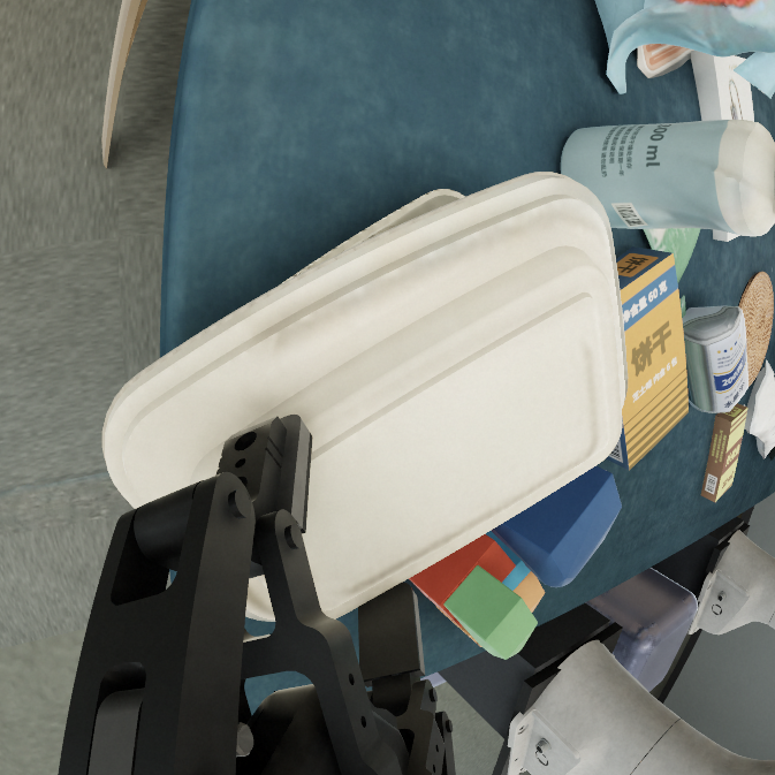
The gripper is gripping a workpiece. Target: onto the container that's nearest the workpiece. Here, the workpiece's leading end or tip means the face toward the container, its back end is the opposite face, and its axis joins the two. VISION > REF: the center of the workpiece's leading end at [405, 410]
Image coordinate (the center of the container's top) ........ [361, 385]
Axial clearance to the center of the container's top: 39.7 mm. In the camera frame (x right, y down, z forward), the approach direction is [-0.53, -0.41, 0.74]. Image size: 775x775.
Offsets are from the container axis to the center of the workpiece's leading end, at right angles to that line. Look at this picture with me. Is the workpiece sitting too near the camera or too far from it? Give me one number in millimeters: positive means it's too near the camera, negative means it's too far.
+4.9 mm
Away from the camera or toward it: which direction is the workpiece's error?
Toward the camera.
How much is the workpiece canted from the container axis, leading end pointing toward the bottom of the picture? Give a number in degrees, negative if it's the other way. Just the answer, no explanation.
-13
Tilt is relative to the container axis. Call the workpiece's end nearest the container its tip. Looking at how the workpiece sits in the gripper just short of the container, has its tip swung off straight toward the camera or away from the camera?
Its tip has swung 5° away from the camera.
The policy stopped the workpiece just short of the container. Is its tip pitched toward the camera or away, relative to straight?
Its tip is pitched away from the camera.
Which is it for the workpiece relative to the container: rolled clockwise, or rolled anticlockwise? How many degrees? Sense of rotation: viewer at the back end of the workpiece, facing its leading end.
4 degrees clockwise
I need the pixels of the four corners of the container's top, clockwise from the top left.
[98, 428], [464, 173], [533, 369], [268, 601]
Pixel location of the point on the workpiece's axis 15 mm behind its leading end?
[423, 430]
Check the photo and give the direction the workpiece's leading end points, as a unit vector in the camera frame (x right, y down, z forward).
[-0.36, -0.58, 0.73]
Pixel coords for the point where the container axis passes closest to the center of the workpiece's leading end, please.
[417, 410]
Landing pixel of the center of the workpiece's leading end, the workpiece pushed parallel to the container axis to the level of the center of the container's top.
[351, 385]
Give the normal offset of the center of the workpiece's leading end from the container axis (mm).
5.2
